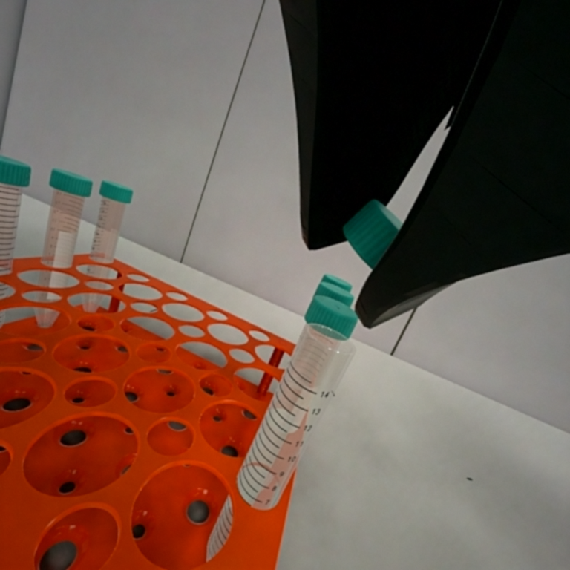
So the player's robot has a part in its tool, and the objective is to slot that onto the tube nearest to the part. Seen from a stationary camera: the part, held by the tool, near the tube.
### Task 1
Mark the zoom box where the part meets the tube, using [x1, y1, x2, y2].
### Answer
[230, 200, 460, 430]
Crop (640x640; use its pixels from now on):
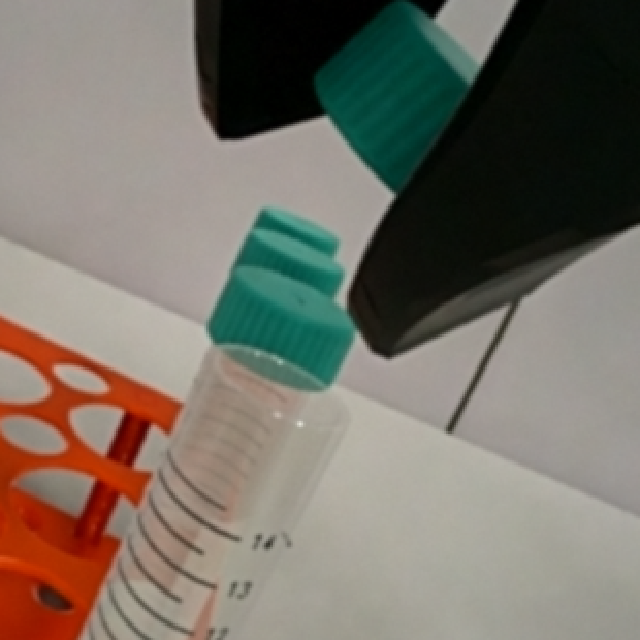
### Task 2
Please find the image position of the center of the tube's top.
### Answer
(279, 383)
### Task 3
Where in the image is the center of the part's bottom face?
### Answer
(389, 150)
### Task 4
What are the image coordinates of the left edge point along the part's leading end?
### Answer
(314, 73)
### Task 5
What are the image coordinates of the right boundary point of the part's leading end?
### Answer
(464, 228)
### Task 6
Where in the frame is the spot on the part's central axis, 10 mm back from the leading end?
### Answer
(471, 80)
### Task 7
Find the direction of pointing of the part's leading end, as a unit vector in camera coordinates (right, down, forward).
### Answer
[-0.62, 0.61, 0.50]
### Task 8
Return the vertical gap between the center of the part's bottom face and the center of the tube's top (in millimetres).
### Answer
27.3 mm
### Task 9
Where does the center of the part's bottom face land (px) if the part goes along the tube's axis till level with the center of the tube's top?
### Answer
(278, 383)
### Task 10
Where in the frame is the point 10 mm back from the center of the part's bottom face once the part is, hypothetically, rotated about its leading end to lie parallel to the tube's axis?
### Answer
(434, 55)
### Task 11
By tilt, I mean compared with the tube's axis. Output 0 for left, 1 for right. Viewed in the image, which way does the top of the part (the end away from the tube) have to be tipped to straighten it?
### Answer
0
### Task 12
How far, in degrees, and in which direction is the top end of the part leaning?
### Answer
23.8° to the right
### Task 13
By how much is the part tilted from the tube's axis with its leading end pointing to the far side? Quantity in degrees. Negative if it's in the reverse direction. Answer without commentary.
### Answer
13.0
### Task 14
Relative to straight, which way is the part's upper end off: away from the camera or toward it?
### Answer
Its upper end is off toward the camera.
